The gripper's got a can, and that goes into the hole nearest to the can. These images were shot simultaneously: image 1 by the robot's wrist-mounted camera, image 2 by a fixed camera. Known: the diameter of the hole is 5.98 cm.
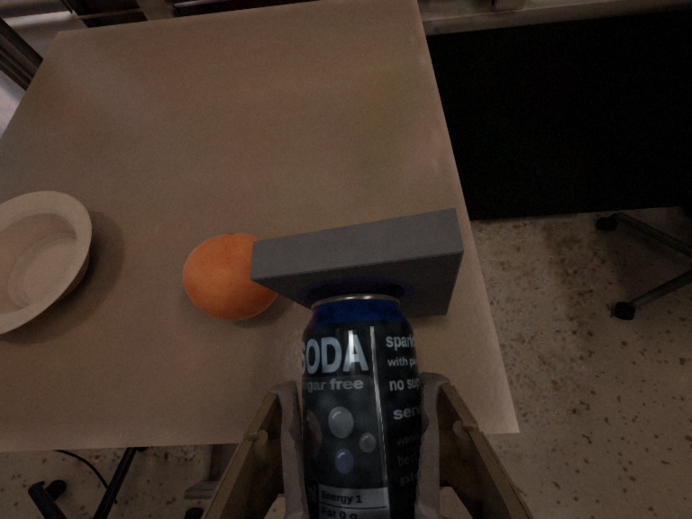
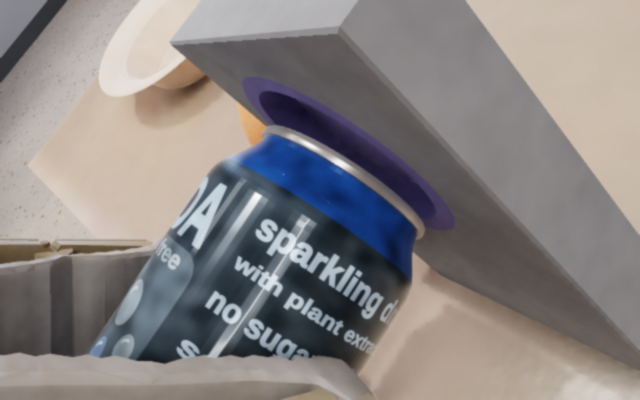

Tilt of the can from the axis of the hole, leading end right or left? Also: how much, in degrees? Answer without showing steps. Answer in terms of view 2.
left, 1°

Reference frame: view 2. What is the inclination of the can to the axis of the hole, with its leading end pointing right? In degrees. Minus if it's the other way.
-1

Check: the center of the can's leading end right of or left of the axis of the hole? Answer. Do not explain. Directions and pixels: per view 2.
right

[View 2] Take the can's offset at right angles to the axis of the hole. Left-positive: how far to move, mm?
3 mm

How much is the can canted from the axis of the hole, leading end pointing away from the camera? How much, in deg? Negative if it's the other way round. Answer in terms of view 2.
0

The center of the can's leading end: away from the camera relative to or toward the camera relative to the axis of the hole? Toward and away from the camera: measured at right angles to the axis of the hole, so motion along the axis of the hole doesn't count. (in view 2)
away

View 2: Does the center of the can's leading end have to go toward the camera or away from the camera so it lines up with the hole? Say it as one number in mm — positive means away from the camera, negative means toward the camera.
-4
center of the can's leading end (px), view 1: (355, 304)
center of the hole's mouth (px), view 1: (355, 295)
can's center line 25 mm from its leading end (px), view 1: (358, 346)
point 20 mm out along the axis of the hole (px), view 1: (357, 328)
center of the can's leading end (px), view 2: (344, 179)
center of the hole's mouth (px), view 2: (345, 158)
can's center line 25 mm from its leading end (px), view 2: (297, 252)
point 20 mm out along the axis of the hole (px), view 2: (305, 216)
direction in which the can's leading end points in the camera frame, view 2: [0.55, -0.83, 0.13]
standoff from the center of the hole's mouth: 4 mm
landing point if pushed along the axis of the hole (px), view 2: (353, 167)
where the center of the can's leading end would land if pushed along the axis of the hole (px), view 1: (355, 297)

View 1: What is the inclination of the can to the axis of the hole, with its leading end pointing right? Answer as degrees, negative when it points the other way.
-1
